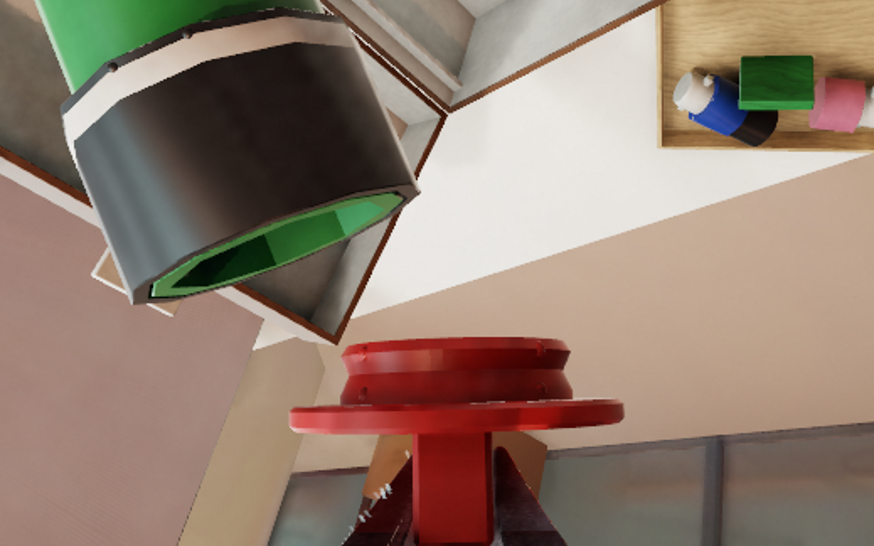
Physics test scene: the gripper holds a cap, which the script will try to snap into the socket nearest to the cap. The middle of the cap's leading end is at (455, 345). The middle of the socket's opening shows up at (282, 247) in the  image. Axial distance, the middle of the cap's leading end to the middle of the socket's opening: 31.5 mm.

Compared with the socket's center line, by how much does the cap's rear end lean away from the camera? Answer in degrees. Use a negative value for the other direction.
-4.8

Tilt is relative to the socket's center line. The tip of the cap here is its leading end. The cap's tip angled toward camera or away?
away

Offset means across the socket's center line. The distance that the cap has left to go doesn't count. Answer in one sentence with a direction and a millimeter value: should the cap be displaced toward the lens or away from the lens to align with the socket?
It should be displaced 20.5 mm away from the lens.

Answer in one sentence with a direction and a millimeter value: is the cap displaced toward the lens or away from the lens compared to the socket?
It is displaced 20.5 mm toward the lens.

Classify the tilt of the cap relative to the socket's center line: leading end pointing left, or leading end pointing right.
Right

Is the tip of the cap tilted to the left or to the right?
The tip is tilted to the right.
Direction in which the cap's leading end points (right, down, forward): [-0.03, -0.98, 0.18]
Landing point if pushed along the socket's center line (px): (388, 185)
